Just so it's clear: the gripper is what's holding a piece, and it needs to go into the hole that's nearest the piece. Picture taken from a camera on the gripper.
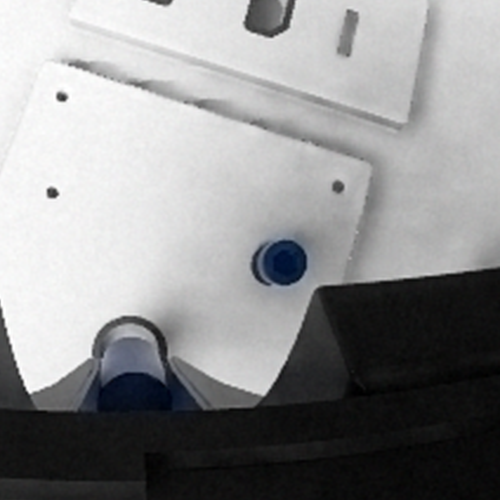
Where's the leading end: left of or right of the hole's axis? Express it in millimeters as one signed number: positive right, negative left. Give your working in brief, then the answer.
Leading end at (131, 364), hole at (129, 352)
Gap along the axis ≈ 11.0 mm
Pushed straight in, it lands at (130, 360)
Its miss has a component of 1.2 px right
Scale that way ≈ 3.45 px/mm
Offset = 1.2 / 3.45 = 0.3 mm
So: +0.3

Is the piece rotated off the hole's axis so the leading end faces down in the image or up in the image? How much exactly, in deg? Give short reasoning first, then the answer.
Leading end at (131, 364)
30 mm back along its center line: (133, 388)
If it were straight, that would be at (132, 378)
The difference has a component of 10.3 px down in the image
At about 4.1 px/mm, that's 10.3 / 4.1 = 2.5 mm
Its back end leans asin(2.5 / 30) = 5° that way, so its leading end points up in the image
So: Up, 5°

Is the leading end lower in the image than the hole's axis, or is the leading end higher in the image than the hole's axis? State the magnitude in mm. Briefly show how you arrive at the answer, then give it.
Leading end at (131, 364), hole at (129, 352)
Gap along the axis ≈ 11.0 mm
Pushed straight in, it lands at (130, 360)
Its miss has a component of 7.9 px down in the image
Scale that way ≈ 3.32 px/mm
Offset = 7.9 / 3.32 = 2.4 mm
So: Lower, 2.4 mm

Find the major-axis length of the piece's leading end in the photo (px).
59 px

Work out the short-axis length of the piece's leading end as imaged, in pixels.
55 px

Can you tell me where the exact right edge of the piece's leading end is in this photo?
(160, 363)

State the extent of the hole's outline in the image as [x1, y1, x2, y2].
[100, 323, 159, 380]

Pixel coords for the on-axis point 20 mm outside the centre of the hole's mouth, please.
(130, 359)

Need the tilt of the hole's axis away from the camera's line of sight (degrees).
5°

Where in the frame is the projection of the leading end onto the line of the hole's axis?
(129, 355)
